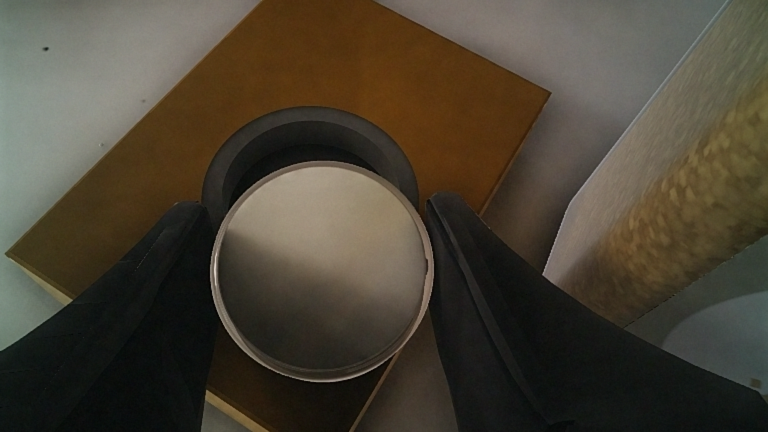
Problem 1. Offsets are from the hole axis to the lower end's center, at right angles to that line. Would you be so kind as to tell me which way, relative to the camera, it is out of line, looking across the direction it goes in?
Toward the camera

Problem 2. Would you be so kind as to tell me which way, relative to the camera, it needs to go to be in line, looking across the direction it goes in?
Away from the camera

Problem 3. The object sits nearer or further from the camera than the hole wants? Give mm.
Nearer, 23.4 mm.

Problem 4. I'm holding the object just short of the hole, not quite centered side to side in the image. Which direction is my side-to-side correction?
Leftward.

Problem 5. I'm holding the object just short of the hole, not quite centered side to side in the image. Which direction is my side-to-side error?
Rightward.

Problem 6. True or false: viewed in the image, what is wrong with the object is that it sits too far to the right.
True

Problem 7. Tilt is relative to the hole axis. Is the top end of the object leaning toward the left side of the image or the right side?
Left side

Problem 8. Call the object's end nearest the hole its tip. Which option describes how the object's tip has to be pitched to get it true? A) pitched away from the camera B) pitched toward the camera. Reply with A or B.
B

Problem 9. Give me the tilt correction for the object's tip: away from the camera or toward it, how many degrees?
Toward the camera, 11°
